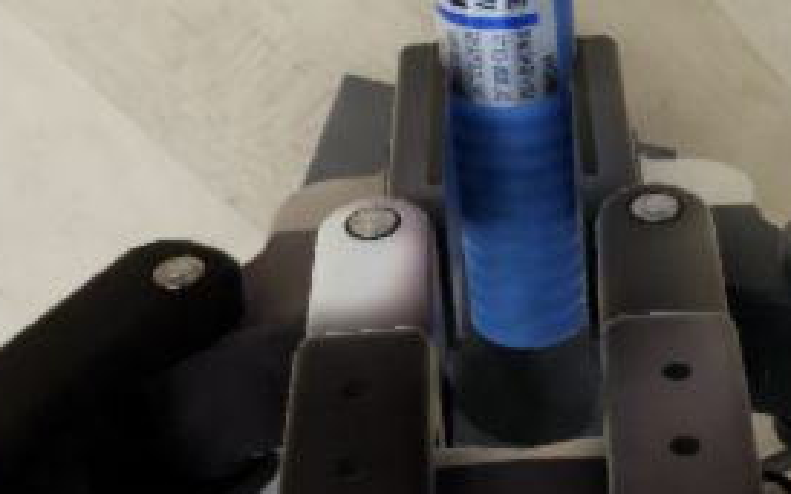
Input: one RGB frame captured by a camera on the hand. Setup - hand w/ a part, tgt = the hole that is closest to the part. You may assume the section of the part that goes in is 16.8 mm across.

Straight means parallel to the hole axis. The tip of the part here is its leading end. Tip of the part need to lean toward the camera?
No
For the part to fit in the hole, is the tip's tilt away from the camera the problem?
No
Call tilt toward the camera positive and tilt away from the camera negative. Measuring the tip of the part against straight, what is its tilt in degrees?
+9°
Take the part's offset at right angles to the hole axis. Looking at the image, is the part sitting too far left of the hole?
Yes
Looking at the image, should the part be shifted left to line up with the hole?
No
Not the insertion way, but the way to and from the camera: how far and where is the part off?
8 mm too far from the camera
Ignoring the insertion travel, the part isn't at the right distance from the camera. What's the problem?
It's too far from the camera.
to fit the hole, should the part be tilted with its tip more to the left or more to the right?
left
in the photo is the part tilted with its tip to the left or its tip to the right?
right
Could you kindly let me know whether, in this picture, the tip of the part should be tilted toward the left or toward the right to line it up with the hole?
The tip should be tilted toward the left.
